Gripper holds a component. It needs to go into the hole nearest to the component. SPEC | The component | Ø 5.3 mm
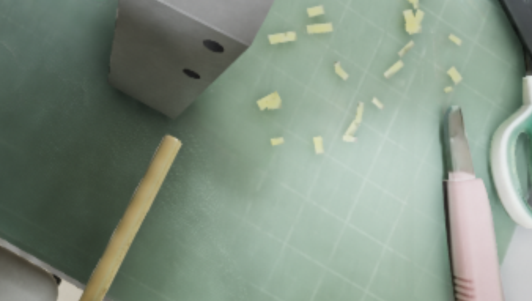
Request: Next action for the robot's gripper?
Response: Shift the component 2 mm to the left and 8 mm nearer to the camera. Then guide it straight in.
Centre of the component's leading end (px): (173, 138)
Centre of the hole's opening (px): (213, 46)
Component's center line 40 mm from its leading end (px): (106, 270)
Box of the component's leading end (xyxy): [164, 134, 182, 143]
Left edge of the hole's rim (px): (202, 41)
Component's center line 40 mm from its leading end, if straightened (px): (104, 268)
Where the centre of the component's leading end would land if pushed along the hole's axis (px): (214, 60)
